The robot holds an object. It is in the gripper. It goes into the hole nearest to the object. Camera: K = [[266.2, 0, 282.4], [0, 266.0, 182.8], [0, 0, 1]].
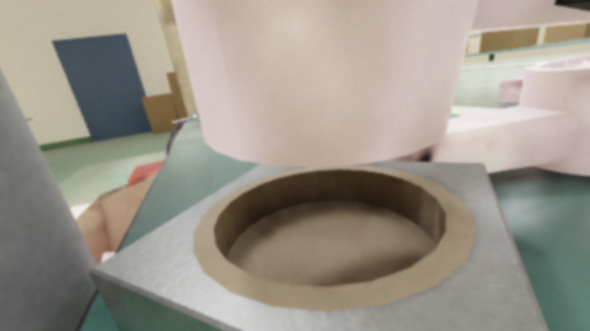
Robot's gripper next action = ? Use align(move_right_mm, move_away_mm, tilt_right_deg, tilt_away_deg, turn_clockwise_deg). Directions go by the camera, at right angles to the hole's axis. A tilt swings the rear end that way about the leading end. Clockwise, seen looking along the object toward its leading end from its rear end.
align(-1.2, -0.3, -4, 6, 0)
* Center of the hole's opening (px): [321, 207]
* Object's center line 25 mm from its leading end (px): [316, 9]
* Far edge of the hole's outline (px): [318, 170]
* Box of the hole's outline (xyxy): [213, 169, 446, 286]
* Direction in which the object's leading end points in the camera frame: [0.07, 0.88, 0.47]
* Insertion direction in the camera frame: [0.14, 0.92, 0.37]
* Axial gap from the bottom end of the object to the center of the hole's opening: 26 mm
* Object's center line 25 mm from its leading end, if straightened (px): [308, 11]
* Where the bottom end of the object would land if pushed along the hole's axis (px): [325, 206]
